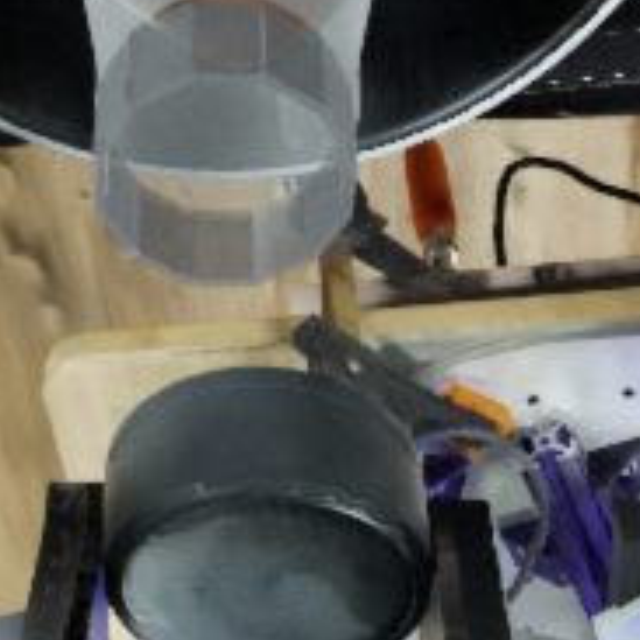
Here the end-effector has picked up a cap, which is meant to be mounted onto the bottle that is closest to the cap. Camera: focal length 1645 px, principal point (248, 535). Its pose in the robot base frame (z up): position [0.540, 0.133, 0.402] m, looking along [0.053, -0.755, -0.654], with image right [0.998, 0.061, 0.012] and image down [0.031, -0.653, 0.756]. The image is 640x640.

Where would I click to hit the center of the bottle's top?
(225, 186)
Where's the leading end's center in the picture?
(264, 475)
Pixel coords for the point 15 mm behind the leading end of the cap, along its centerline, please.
(266, 568)
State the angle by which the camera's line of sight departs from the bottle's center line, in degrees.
37°
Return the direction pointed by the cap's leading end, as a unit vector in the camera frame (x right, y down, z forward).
[-0.01, -0.76, 0.64]
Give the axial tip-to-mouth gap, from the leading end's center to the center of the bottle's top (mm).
32.2 mm
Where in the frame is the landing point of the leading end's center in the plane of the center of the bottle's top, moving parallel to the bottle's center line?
(260, 304)
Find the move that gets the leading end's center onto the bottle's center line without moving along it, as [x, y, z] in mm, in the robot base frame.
[-5.8, 19.7, 0.0]
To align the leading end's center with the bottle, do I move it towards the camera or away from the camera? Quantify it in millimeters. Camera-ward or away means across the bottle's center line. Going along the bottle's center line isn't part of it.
towards, 20.0 mm
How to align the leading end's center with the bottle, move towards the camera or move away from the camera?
towards
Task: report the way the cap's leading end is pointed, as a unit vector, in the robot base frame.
[0.00, 0.01, -1.00]
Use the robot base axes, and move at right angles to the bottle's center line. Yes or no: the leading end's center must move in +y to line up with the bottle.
yes
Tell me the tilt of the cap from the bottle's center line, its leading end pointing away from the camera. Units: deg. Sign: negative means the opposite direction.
-1
